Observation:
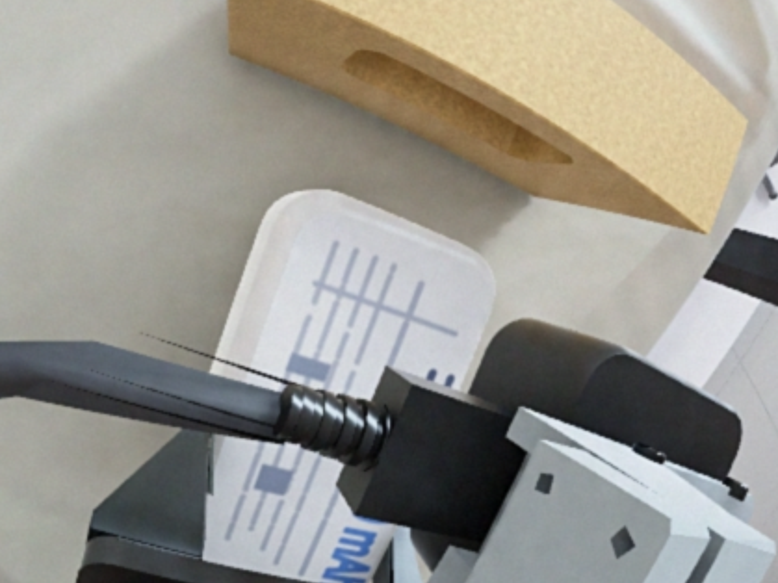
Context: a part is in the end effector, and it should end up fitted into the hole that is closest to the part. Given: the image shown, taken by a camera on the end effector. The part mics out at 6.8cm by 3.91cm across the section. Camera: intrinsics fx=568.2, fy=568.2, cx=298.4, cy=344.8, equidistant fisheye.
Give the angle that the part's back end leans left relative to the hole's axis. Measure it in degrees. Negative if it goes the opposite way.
-3

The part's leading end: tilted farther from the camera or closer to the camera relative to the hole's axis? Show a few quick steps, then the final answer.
If it were straight, the part would be seen about 89° from end-on
It's seen about 85° from end-on
Its back end leans 89 - 85 = 4° closer to the camera, so its leading end points farther from the camera
Answer: Farther

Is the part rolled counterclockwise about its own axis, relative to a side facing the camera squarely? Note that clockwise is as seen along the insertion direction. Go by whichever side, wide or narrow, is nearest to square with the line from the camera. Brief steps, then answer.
Across its leading end, its midline runs from (310, 185) to (466, 250)
Square to the camera, that would run from (308, 188) to (475, 251)
So it's rolled about 19° clockwise
Answer: No
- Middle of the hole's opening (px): (455, 110)
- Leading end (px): (392, 218)
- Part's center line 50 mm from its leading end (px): (332, 377)
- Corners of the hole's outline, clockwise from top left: (334, 68), (364, 44), (584, 165), (518, 160)
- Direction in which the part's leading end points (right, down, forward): [0.34, -0.92, -0.17]
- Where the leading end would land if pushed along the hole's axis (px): (441, 104)
